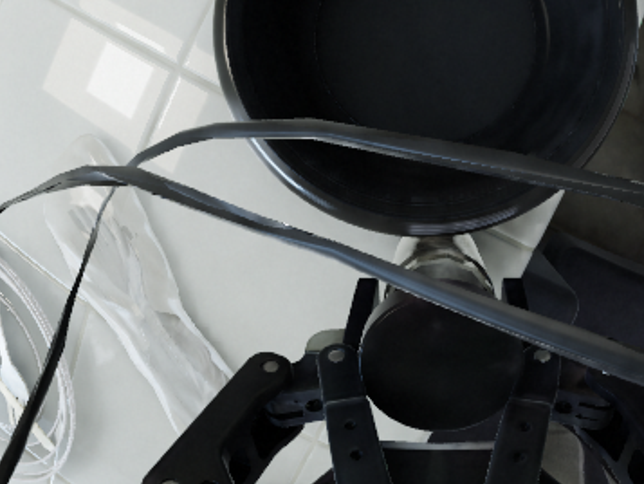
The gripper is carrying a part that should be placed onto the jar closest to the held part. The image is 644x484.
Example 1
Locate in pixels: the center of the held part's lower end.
[440, 349]

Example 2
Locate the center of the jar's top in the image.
[440, 312]

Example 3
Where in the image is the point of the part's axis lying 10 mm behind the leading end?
[441, 368]

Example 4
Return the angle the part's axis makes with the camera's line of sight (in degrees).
30°

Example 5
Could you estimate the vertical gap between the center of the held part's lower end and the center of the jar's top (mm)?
33.3 mm

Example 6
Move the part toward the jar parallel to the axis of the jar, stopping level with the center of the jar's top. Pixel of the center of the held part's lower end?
[439, 312]

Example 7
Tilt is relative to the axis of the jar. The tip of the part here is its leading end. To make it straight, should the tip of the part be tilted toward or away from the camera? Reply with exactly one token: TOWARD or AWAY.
AWAY

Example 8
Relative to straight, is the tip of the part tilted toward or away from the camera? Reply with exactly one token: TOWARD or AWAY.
TOWARD

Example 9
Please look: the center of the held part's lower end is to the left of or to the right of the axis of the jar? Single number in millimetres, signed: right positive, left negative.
-0.4
